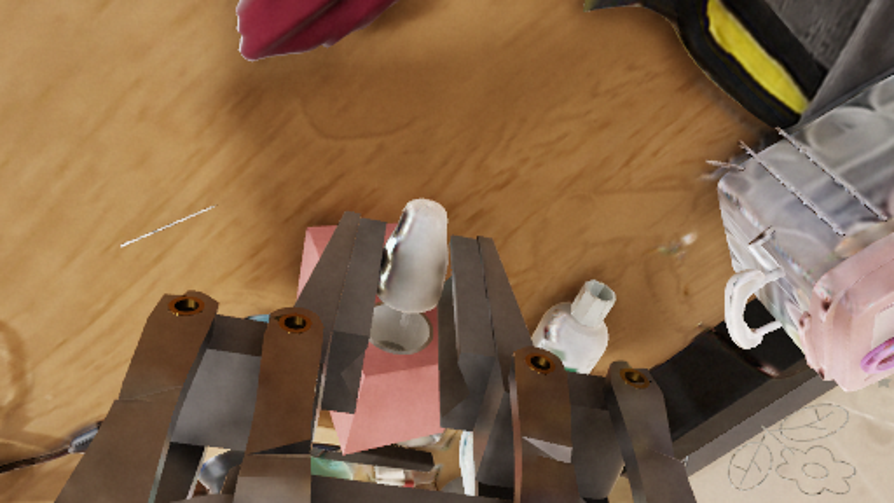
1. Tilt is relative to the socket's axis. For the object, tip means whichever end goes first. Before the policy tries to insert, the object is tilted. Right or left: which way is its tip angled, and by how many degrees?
Right, 2 degrees

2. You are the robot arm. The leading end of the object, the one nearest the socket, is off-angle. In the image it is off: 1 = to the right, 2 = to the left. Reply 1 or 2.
1

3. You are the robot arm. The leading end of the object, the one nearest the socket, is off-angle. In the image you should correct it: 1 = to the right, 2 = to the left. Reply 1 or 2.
2

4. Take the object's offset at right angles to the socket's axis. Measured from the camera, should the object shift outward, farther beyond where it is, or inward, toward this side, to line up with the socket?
Outward

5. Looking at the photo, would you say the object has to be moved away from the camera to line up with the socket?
Yes

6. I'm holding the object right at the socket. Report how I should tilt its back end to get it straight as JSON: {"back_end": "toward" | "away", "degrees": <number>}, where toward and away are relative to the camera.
{"back_end": "toward", "degrees": 6}

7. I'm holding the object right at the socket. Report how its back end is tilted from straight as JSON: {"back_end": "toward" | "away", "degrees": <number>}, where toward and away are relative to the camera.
{"back_end": "away", "degrees": 6}
